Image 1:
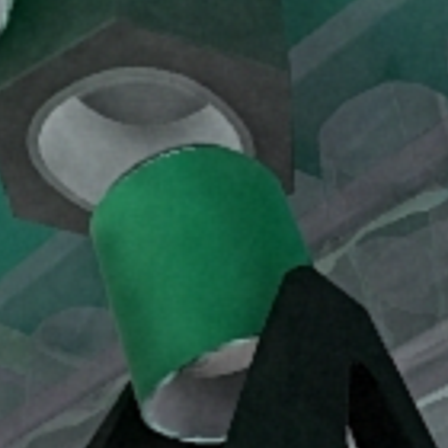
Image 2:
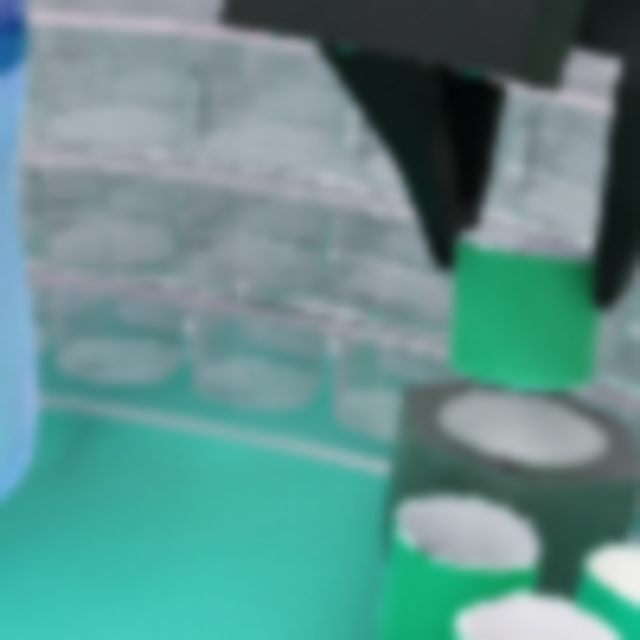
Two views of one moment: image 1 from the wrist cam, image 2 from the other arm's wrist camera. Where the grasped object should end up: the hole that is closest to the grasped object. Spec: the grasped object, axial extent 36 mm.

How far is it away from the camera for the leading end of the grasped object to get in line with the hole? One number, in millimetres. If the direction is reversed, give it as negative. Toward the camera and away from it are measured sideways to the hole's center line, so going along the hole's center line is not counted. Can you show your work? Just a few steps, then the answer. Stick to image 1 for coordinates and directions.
Image 1: leading end at [181, 192], hole at [141, 152]
Image 2: leading end at [519, 387], hole at [523, 427]
Let g be the gap along the axis, d the offset away from image 1's camera, and s the offset to the right in image 1
s ≈ 6.1 mm
In image 1 it looks 6.2 mm out along the axis: 0.74 g + 0.67 d - 0.02 s = 6.2
In image 2 it looks -2.5 mm across the axis (right is positive): 0.84 d - 0.54 s = -2.5
Solving: g = 7.7 mm, d = 0.9 mm
So: -0.9
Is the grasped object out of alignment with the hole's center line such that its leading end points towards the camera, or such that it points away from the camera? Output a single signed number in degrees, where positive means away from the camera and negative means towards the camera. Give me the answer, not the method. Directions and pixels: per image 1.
-2
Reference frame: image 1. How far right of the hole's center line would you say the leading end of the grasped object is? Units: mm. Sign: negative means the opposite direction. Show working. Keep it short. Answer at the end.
Leading end at [181, 192], hole at [141, 152]
Gap along the axis ≈ 7.7 mm
Pushed straight in, it lands at [180, 155]
Its miss has a component of 38.6 px right
Scale that way ≈ 6.29 px/mm
Offset = 38.6 / 6.29 = 6.1 mm
So: 6.1
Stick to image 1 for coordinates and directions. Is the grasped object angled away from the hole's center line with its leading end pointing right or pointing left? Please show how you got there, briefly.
Leading end at [181, 192]
30 mm back along its center line: [238, 357]
If it were straight, that would be at [188, 360]
The difference has a component of 50.9 px right
At about 7.25 px/mm, that's 50.9 / 7.25 = 7.0 mm
Its back end leans asin(7.0 / 30) = 13° that way, so its leading end points left
So: left
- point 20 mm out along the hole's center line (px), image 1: [141, 253]
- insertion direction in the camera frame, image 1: [-0.10, -0.76, 0.64]
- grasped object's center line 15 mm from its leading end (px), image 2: [525, 327]
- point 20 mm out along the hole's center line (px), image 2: [539, 355]
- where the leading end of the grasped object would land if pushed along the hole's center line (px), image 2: [514, 415]
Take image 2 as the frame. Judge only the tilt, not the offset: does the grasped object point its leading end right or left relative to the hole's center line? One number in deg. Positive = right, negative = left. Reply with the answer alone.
5
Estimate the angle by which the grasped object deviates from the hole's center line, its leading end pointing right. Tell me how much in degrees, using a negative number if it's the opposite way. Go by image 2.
5
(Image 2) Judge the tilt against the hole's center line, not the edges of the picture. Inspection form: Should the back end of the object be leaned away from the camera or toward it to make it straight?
The back end should be leaned 13° toward the camera.
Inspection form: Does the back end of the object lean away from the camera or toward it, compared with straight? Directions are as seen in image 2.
The back end leans 13° away from the camera.
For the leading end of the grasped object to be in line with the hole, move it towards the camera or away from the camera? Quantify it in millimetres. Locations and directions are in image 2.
5.7 mm towards
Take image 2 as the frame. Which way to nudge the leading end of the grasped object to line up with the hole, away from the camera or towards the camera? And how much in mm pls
5.7 mm towards
